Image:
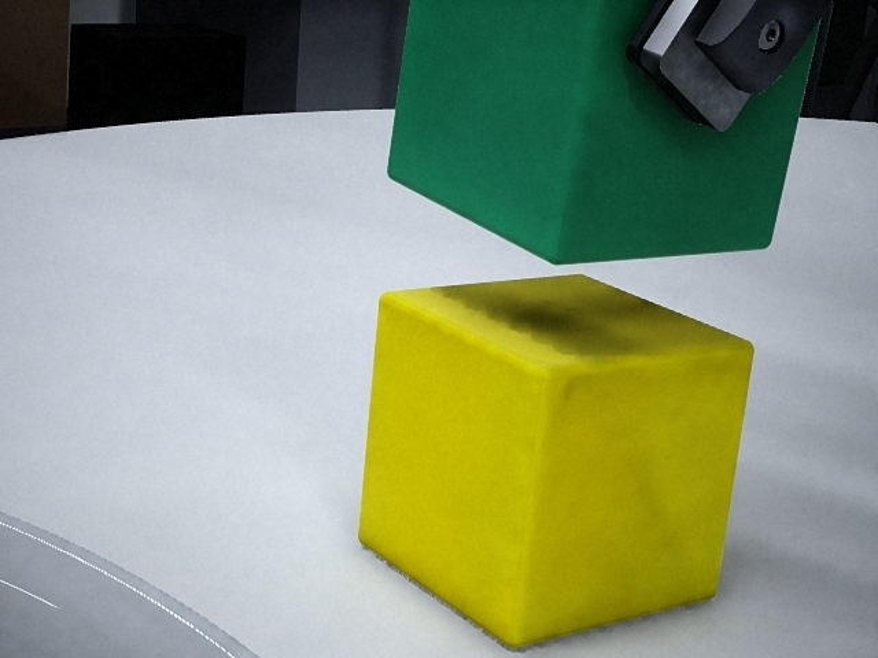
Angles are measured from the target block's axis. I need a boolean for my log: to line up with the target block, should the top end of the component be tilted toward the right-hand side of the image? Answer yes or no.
no
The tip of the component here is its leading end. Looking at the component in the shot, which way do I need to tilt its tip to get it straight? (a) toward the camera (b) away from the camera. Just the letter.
a
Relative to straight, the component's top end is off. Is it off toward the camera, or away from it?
toward
